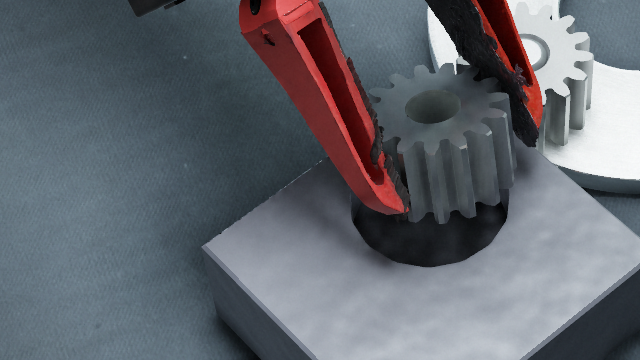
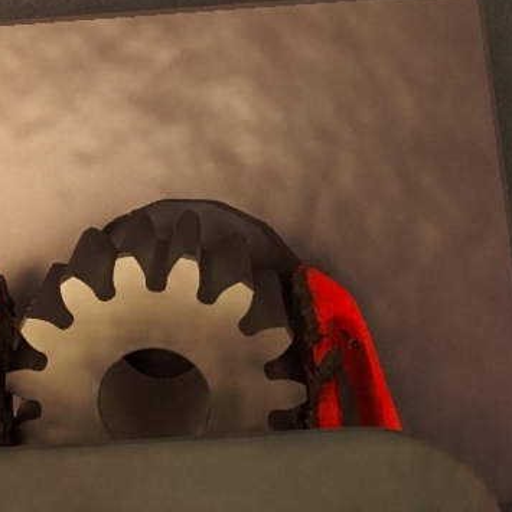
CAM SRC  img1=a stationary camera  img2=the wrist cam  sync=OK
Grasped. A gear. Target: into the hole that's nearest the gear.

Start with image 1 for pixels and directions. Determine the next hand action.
Swing the gear's rear end 5° right and 16° closer to the camera, pivoting on its leading end. Shift the gear 4.4 mm left and 2.1 mm closer to the camera. Then guide it straight in.
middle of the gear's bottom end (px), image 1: (443, 176)
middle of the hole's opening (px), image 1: (429, 199)
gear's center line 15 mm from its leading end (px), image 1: (437, 135)
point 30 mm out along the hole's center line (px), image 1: (426, 138)
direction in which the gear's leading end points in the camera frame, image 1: [0.16, 0.77, 0.62]
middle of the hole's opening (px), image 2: (188, 333)
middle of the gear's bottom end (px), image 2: (162, 333)
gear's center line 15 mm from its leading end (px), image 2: (158, 371)
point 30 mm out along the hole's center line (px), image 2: (203, 354)
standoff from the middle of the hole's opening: 8.1 mm
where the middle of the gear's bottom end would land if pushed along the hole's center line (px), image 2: (160, 328)
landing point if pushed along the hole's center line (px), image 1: (444, 193)
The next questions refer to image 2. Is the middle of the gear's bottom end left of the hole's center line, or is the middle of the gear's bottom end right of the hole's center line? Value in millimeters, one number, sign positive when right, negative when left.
-4.8
